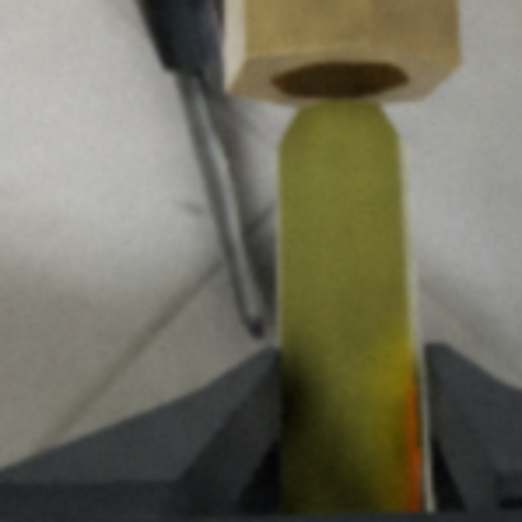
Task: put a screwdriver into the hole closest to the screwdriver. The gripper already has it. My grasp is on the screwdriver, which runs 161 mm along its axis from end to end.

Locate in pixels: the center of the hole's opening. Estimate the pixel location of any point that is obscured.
(339,80)

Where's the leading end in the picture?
(340,108)

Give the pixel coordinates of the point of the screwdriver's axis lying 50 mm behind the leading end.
(349,452)

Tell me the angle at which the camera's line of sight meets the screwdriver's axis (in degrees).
70°

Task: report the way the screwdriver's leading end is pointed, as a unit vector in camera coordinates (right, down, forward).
[-0.02, -0.94, 0.33]

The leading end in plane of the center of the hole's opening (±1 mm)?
no

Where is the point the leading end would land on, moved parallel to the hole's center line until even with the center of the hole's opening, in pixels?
(339,76)

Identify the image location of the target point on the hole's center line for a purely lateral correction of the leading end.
(340,113)

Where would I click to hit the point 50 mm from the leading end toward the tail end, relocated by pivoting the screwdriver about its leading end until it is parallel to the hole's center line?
(351,454)

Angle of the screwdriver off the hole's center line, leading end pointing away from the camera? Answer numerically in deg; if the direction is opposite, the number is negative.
5

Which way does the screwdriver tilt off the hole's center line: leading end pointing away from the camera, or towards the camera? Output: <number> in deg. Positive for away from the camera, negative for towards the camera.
5
